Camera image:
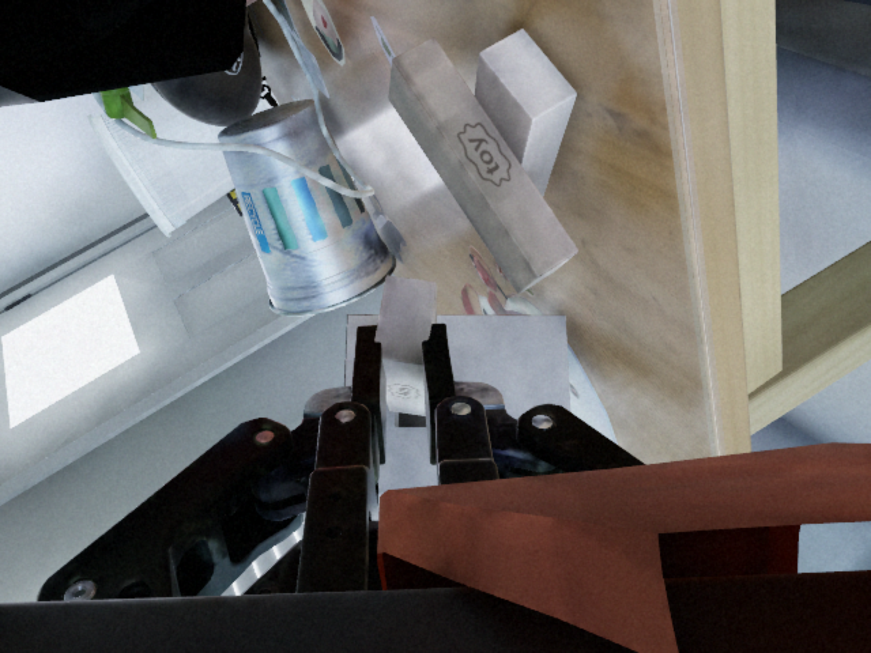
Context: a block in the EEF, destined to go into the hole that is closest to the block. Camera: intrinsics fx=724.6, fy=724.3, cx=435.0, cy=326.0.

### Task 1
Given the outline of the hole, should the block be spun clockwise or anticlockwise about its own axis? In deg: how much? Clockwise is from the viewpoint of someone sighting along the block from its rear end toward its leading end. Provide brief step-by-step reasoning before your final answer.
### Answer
Across its leading end, its midline runs from (393, 379) to (432, 384)
Matched to the hole, that would run from (393, 381) to (432, 382)
So it's rolled about 8° clockwise
Final answer: Anticlockwise, 8°

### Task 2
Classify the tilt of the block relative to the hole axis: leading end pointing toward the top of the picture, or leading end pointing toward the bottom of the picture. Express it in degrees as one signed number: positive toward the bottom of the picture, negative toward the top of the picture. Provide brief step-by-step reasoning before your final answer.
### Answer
Leading end at (413, 382)
50 mm back along its center line: (408, 344)
If it were straight, that would be at (409, 344)
The difference has a component of 0.4 px toward the top of the picture
At about 3.12 px/mm, that's 0.4 / 3.12 = 0.1 mm
Its rear end leans asin(0.1 / 50) = 0° that way
Final answer: 0

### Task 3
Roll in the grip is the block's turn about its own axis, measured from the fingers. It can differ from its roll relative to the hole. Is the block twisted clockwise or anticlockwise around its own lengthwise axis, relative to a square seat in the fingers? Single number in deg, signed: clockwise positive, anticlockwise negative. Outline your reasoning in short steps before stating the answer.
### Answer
Across its leading end, its midline runs from (393, 379) to (432, 384)
Square in the fingers, that would run from (393, 383) to (432, 380)
So it's rolled about 11° clockwise
Final answer: 11

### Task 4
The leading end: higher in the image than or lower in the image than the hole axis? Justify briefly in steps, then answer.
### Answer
Leading end at (413, 382), hole at (415, 394)
Gap along the axis ≈ 7.2 mm
Pushed straight in, it lands at (413, 386)
Its miss has a component of 8.0 px toward the top of the picture
Scale that way ≈ 2.56 px/mm
Offset = 8.0 / 2.56 = 3.1 mm
Final answer: Higher

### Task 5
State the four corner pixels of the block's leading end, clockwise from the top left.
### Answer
(399, 348), (437, 353), (427, 416), (388, 411)

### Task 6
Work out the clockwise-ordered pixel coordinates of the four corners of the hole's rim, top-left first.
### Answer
(395, 362), (435, 362), (435, 427), (394, 427)

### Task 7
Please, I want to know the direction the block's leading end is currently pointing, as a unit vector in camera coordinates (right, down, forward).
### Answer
[0.00, 0.31, 0.95]

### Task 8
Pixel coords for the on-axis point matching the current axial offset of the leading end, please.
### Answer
(414, 390)

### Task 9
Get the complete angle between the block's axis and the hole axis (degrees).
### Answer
0°
